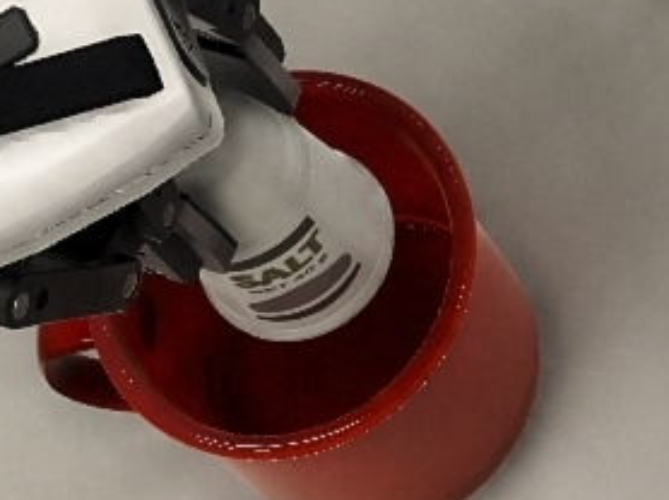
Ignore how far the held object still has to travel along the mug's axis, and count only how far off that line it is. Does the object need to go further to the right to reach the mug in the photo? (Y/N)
N
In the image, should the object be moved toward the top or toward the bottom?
Bottom
